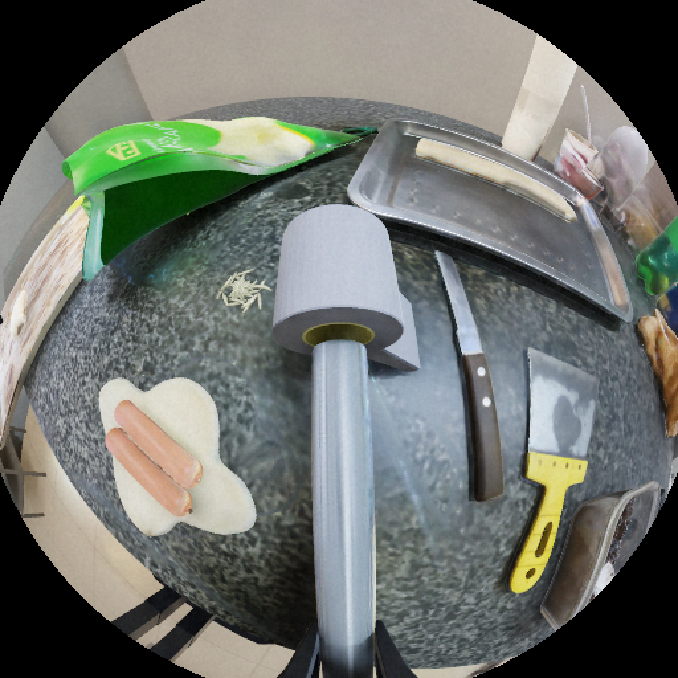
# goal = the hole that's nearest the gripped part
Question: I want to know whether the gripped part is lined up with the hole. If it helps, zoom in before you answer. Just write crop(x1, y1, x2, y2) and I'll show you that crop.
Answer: crop(200, 260, 470, 530)
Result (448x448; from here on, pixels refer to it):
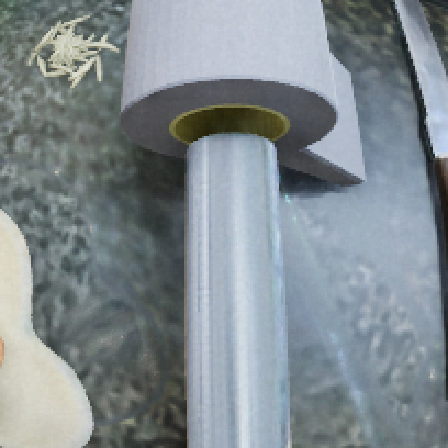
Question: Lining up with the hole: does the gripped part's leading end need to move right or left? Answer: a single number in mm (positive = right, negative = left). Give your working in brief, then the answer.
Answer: Leading end at [231, 151], hole at [229, 129]
Gap along the axis ≈ 4.7 mm
Pushed straight in, it lands at [230, 134]
Its miss has a component of 0.9 px right
Scale that way ≈ 3.83 px/mm
Offset = 0.9 / 3.83 = 0.2 mm
=> -0.2
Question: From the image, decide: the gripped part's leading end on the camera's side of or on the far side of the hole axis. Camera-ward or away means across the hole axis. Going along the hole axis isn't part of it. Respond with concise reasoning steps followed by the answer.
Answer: Leading end at [231, 151], hole at [229, 129]
Gap along the axis ≈ 4.7 mm
Pushed straight in, it lands at [230, 134]
Its miss has a component of 4.8 px away from the camera
Scale that way ≈ 1.37 px/mm
Offset = 4.8 / 1.37 = 3.5 mm
=> Far side
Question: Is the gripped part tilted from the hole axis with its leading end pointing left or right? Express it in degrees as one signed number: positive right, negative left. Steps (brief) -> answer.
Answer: Leading end at [231, 151]
50 mm back along its center line: [236, 349]
If it were straight, that would be at [237, 347]
The difference has a component of 0.8 px left
At about 4.26 px/mm, that's 0.8 / 4.26 = 0.2 mm
Its rear end leans asin(0.2 / 50) = 0° that way
=> 0
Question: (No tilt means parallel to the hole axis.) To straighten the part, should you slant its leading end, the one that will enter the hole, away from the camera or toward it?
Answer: toward
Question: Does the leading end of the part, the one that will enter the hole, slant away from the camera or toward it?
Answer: away
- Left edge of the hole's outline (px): [174, 131]
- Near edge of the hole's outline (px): [229, 106]
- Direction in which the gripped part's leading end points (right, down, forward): [-0.02, -0.90, 0.44]
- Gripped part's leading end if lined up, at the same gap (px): [230, 147]
